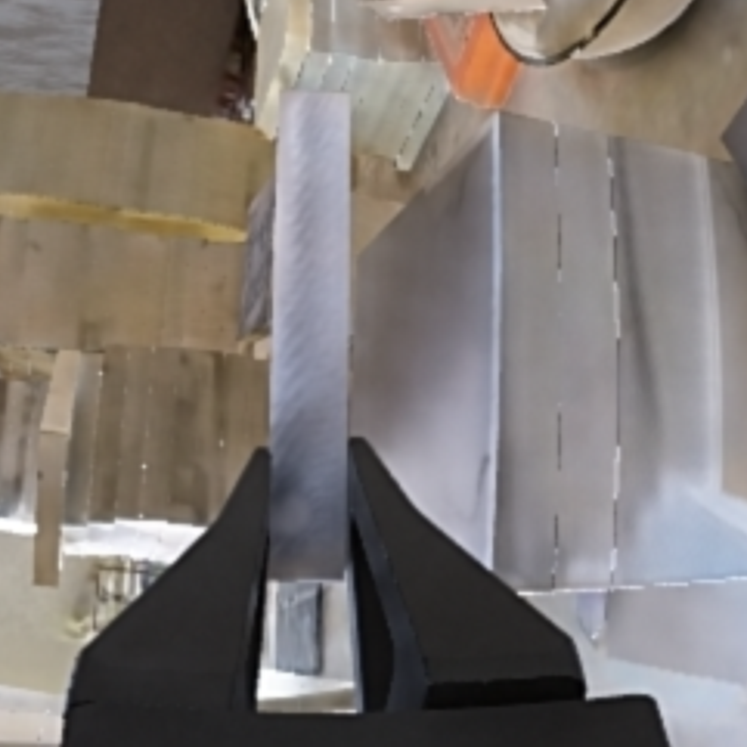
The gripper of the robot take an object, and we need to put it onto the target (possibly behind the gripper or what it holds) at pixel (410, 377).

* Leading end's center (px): (331, 352)
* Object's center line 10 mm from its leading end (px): (292, 351)
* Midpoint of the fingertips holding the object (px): (308, 464)
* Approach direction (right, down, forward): [0.97, 0.12, 0.20]
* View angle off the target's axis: 70°
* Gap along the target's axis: 21.4 mm
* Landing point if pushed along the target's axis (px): (411, 359)
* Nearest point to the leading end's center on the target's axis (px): (330, 370)
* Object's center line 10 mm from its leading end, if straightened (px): (293, 348)

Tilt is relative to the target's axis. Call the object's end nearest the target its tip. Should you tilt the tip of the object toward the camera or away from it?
away

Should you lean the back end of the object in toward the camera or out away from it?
toward

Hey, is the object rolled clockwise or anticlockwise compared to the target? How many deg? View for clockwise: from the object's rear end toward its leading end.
3° clockwise

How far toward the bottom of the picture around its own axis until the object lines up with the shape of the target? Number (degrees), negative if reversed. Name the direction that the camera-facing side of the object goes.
-3

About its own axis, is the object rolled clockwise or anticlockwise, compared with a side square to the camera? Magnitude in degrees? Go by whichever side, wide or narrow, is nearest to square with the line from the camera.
7° anticlockwise

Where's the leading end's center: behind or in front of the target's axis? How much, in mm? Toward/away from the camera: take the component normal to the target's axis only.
Can't tell exactly from this view: somewhere between 5.0 mm in front and 5.0 mm behind. I'd look again from closer, or from another side.

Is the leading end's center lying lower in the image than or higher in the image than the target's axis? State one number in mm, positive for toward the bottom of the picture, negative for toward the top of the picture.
-4.6

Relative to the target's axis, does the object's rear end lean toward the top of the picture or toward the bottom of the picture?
Down

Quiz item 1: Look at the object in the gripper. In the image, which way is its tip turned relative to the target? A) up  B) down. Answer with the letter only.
A
